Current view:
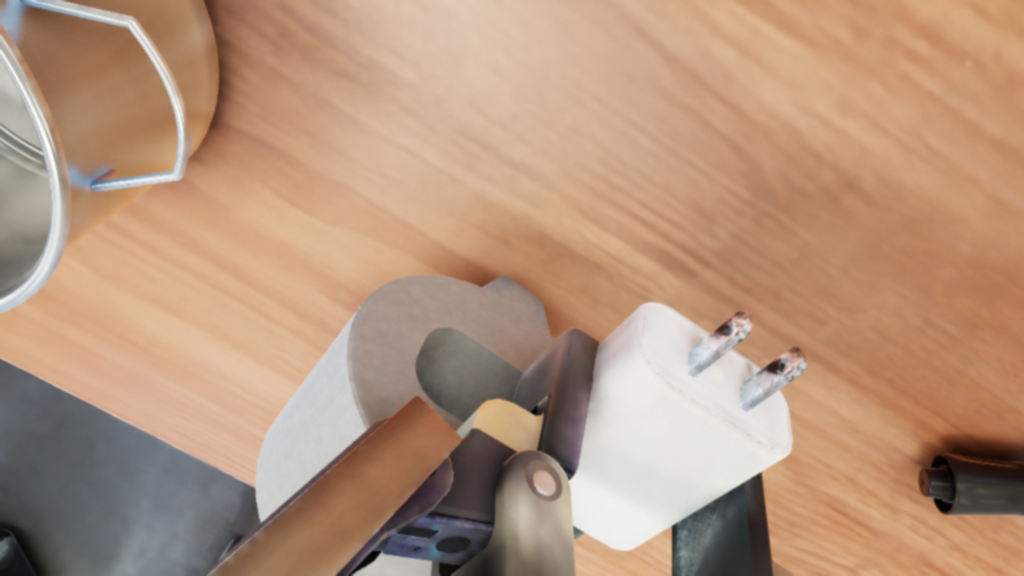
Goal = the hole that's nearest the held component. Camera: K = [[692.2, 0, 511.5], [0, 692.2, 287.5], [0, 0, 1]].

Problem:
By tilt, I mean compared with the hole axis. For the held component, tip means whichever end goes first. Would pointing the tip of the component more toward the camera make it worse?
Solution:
No

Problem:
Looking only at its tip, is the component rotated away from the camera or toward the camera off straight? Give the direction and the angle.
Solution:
Away from the camera, 5.8°

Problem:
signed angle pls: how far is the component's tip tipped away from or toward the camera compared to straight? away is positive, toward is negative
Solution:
+5.8°

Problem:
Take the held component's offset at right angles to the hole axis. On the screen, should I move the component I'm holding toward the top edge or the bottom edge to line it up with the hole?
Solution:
top

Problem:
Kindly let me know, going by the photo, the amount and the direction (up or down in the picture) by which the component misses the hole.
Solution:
Down, 28.3 mm

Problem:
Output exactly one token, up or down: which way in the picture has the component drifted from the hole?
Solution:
down
